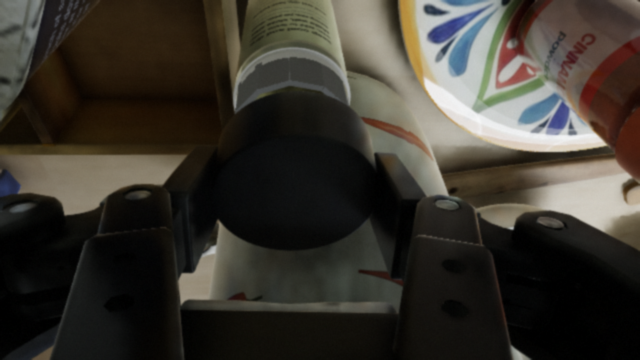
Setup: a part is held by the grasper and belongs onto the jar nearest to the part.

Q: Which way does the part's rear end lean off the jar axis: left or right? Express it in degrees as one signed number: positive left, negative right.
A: 0
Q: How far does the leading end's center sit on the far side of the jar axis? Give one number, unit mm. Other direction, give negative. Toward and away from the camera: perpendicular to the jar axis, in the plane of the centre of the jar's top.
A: -4.3
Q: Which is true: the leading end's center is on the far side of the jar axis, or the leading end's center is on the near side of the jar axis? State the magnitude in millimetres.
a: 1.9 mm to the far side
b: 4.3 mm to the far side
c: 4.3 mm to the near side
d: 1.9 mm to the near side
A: c
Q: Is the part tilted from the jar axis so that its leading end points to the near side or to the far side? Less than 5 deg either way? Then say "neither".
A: neither
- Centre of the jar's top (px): [294, 134]
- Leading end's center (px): [295, 156]
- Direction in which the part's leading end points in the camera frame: [-0.06, -0.70, 0.71]
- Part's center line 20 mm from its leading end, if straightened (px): [296, 202]
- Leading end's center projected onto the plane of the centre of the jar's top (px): [294, 125]
